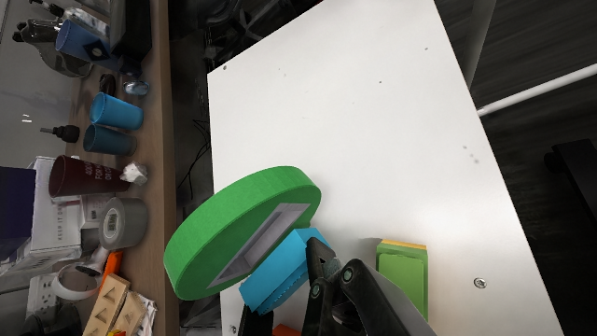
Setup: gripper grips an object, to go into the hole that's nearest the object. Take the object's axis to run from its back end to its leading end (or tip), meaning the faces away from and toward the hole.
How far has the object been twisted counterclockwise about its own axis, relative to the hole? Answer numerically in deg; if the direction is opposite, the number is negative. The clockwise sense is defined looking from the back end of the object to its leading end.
0

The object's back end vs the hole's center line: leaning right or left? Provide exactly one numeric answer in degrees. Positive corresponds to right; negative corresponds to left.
-3

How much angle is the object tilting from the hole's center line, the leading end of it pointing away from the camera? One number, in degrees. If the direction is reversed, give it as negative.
3

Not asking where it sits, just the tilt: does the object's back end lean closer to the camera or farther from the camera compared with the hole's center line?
Closer

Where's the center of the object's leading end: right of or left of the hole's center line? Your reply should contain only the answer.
Right

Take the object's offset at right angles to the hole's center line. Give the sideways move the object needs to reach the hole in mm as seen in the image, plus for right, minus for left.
-4.4 mm

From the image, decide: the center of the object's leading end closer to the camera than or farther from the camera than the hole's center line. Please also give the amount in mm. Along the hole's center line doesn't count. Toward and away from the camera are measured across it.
Hard to tell from this view: somewhere between 1.0 mm farther and 11.0 mm farther. I'd look again from closer, or from another side.

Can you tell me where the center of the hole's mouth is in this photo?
[261, 243]

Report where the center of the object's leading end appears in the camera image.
[278, 256]

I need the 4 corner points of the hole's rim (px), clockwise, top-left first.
[276, 211], [302, 210], [251, 267], [216, 280]

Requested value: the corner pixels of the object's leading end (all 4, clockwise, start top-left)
[294, 228], [315, 227], [266, 278], [237, 288]

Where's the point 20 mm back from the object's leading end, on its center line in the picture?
[293, 281]

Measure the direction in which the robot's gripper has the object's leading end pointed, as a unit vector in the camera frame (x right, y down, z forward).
[-0.57, -0.65, 0.51]

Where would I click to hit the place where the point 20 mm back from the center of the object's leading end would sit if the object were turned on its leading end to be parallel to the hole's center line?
[294, 280]

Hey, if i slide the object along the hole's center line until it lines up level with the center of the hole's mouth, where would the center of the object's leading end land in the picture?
[267, 241]

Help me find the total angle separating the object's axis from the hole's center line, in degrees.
4 deg
